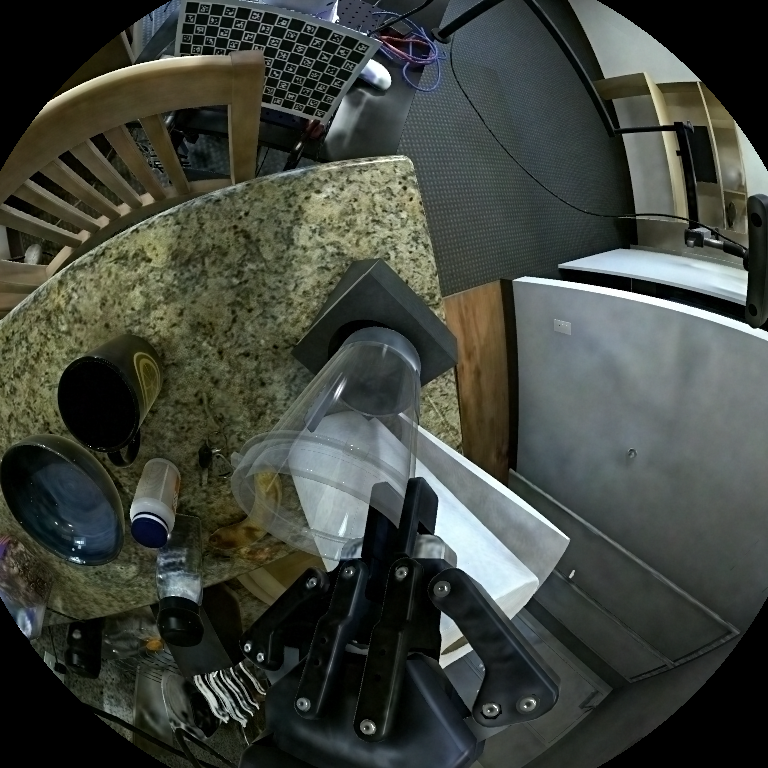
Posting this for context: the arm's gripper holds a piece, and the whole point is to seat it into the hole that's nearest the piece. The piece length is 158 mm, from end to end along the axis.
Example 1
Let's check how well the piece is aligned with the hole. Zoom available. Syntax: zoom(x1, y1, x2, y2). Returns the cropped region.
zoom(200, 240, 540, 580)
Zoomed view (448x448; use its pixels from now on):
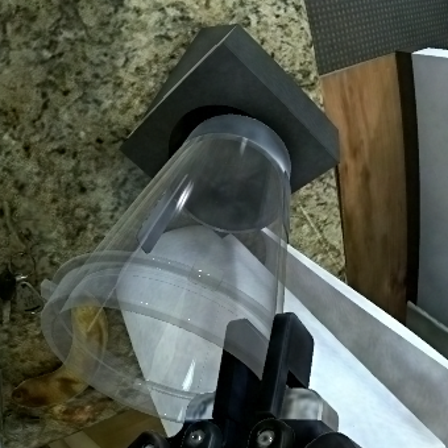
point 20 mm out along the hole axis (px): (214, 171)
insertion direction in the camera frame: [0.18, -0.59, 0.79]
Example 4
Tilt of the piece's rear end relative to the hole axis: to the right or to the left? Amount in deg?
left, 1°
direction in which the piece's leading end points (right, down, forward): [0.19, -0.58, 0.79]
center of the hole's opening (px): (221, 155)
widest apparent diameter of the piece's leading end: 107 px
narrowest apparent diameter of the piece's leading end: 88 px
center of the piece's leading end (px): (236, 162)
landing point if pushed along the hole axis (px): (238, 157)
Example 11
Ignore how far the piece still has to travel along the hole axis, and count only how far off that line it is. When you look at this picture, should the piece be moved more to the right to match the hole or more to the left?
left
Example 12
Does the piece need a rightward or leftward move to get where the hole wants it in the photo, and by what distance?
Leftward, 11.2 mm
